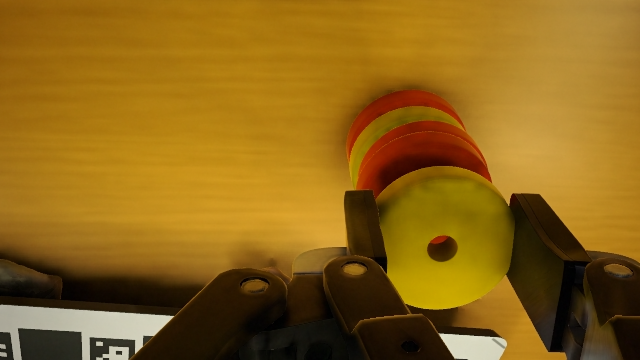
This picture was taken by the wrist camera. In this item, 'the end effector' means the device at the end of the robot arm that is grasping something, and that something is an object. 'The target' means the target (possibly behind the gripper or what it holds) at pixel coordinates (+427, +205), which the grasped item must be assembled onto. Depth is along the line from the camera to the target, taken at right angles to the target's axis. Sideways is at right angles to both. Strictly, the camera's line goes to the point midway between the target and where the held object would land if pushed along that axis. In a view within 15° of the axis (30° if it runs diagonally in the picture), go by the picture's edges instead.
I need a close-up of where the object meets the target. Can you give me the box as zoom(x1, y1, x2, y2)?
zoom(330, 110, 580, 360)
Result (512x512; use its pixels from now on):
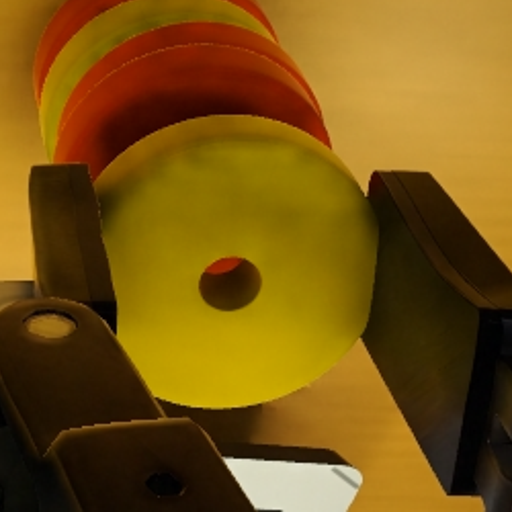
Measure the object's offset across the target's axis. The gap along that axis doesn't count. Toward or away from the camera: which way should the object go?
Away from the camera
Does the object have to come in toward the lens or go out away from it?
out
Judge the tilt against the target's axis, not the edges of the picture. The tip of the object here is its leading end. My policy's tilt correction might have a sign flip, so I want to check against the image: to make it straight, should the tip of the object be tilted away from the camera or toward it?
The tip should be tilted toward the camera.
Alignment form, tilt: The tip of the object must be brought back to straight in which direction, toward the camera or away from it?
The tip must be brought back 10° toward the camera.
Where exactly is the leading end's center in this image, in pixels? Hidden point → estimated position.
(217, 247)
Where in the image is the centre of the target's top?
(198, 195)
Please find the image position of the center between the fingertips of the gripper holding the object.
(221, 239)
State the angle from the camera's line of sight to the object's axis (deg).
31 deg
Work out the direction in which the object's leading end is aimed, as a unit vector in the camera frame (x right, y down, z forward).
[-0.01, -0.42, 0.91]
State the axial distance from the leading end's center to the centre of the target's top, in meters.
0.013 m
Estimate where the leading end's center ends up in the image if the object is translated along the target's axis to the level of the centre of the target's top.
(194, 187)
